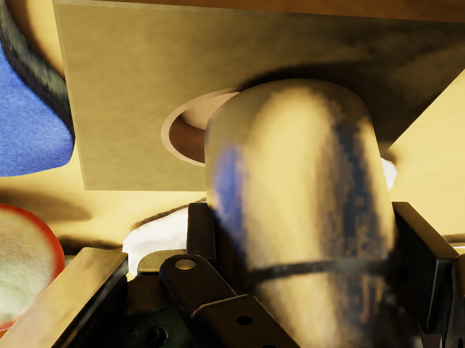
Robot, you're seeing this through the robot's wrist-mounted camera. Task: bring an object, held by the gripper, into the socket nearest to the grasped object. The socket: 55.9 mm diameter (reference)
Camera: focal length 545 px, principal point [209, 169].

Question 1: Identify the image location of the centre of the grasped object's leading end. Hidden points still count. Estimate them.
[284, 118]
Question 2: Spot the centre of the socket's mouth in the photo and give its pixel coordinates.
[247, 133]
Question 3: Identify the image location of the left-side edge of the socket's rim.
[170, 142]
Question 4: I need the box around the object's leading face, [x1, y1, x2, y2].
[210, 74, 359, 153]
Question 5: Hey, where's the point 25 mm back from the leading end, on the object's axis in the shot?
[293, 188]
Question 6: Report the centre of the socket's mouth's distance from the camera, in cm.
19.4 cm
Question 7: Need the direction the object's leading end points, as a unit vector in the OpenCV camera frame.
[-0.06, -0.90, 0.44]
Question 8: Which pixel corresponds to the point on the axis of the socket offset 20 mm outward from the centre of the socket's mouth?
[252, 185]
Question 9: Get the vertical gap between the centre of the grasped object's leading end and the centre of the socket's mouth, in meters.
0.0032
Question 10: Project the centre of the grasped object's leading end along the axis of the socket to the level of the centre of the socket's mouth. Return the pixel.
[283, 110]
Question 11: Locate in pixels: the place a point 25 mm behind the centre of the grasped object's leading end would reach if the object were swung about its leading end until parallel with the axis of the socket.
[292, 189]
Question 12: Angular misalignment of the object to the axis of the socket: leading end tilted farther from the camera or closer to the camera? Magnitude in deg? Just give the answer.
1° farther
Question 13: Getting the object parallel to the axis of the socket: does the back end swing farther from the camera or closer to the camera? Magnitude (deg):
1° farther
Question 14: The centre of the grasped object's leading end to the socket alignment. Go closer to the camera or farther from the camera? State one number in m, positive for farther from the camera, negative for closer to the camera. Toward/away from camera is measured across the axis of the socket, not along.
0.0138
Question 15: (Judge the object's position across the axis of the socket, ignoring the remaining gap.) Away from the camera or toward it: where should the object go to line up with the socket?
Away from it
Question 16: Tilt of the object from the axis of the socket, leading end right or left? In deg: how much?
1° left
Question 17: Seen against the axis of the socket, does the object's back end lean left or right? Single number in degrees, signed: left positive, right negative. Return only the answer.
-1
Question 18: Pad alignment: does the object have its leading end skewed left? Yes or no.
Yes
